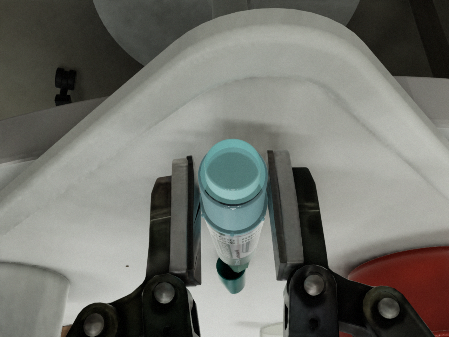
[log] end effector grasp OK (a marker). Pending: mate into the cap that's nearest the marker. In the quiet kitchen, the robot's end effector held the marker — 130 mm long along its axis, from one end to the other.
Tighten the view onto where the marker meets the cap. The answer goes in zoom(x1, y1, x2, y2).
zoom(170, 200, 300, 330)
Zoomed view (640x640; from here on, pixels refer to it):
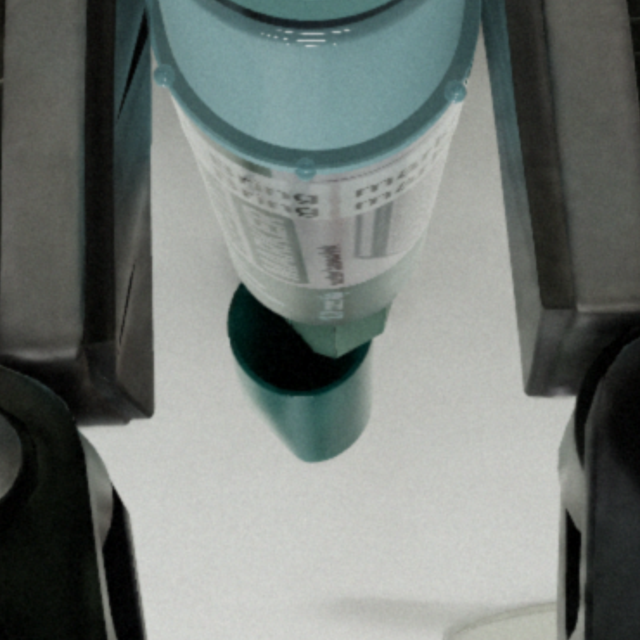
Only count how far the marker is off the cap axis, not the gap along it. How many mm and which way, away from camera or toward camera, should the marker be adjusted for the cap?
3 mm away from the camera.
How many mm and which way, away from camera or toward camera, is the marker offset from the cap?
3 mm toward the camera.
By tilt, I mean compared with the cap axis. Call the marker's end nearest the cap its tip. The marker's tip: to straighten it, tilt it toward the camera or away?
Toward, by 9°.
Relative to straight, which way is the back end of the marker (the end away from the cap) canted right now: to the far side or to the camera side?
Camera side
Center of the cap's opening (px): (301, 322)
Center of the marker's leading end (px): (328, 287)
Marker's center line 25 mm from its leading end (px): (326, 238)
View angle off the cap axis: 19°
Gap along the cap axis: 20 mm
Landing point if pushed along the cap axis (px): (331, 345)
